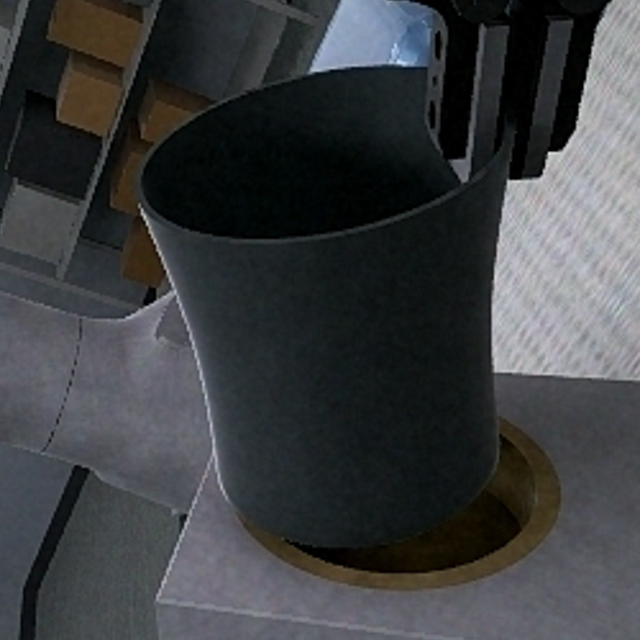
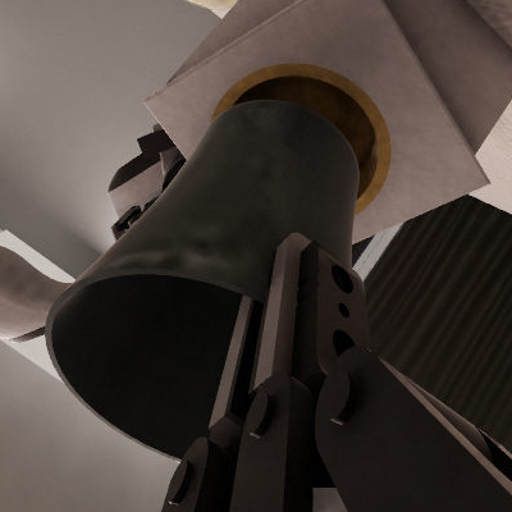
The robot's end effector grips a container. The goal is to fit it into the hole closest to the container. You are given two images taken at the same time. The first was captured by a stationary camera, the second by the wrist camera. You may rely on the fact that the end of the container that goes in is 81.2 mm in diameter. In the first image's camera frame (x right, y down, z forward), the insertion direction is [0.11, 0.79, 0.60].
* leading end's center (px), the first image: (354, 454)
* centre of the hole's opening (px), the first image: (389, 479)
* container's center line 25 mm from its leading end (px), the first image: (345, 386)
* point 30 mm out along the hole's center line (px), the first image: (394, 394)
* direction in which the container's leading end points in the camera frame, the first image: [0.23, 0.74, 0.63]
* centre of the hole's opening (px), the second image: (297, 151)
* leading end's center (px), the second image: (277, 168)
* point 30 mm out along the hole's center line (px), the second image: (288, 185)
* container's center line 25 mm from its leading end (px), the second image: (265, 205)
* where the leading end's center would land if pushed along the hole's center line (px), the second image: (280, 160)
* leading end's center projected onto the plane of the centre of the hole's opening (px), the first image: (353, 475)
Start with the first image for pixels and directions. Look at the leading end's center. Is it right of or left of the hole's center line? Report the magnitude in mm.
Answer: 11 mm left
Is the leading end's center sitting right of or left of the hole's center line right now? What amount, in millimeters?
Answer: 11 mm left
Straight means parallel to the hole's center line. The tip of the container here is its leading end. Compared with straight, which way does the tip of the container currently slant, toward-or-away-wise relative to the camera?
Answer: Away from the camera
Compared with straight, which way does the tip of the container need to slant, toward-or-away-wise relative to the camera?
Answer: Toward the camera
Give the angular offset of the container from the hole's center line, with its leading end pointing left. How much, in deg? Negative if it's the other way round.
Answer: -6
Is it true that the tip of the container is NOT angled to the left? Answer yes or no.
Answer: yes
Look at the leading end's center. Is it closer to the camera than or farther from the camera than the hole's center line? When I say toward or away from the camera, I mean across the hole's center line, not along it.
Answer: farther
